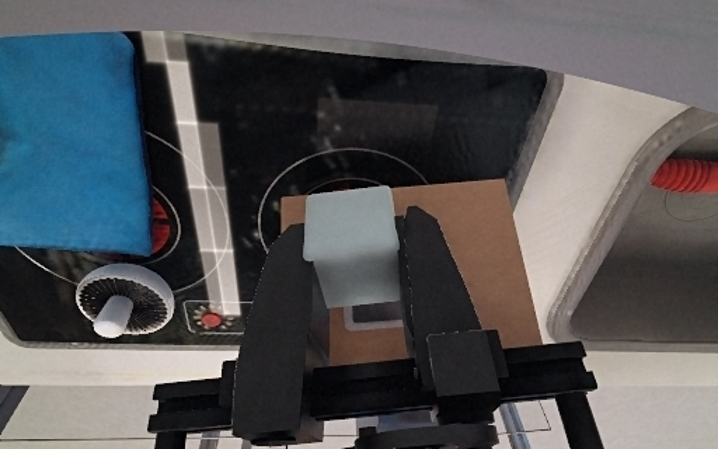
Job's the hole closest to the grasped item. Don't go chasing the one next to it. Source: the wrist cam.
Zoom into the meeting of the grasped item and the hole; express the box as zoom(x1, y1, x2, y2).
zoom(260, 170, 490, 400)
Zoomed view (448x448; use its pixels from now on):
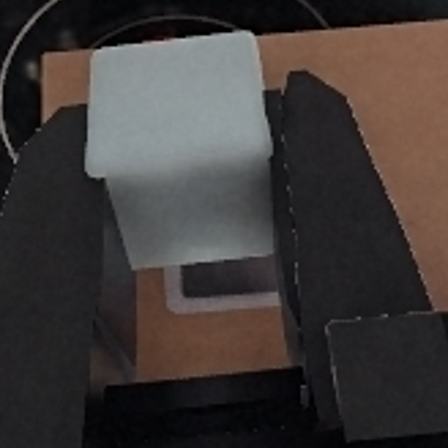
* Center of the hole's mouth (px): [248, 219]
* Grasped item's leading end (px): [195, 201]
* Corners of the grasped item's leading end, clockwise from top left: [119, 152], [263, 136], [281, 258], [117, 275]
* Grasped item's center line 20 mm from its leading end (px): [178, 114]
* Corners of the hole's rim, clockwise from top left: [170, 156], [313, 145], [333, 287], [179, 299]
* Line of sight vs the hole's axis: 15 degrees
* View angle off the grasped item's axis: 38 degrees

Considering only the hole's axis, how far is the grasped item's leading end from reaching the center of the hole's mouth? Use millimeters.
Hard to tell from nearly end-on: about 14 to 30 mm. A side view would help.
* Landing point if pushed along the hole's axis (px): [200, 242]
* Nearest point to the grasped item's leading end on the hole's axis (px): [252, 175]

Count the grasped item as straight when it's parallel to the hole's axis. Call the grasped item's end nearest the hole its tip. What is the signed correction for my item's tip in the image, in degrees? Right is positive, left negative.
-5°

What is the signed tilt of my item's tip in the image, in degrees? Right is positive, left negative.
5°

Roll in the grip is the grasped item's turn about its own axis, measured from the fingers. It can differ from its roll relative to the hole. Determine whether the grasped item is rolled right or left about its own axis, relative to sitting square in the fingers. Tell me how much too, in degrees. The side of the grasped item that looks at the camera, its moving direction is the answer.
0 degrees

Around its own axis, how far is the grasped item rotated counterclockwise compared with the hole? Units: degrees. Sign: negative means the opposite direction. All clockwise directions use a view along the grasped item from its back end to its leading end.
0

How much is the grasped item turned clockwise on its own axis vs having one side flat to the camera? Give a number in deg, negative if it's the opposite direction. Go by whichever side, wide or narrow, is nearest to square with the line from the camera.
6

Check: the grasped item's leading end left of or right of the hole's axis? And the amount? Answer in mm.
Left, 9 mm

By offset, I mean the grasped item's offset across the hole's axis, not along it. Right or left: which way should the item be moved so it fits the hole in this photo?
right

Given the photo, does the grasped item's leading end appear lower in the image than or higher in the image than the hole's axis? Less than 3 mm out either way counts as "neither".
Lower

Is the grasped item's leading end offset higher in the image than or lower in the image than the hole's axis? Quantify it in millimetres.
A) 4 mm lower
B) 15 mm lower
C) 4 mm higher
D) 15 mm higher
A

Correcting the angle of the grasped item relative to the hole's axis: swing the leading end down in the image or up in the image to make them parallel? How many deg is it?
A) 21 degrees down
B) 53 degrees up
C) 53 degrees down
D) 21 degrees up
D

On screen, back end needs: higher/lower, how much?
Lower, 21°
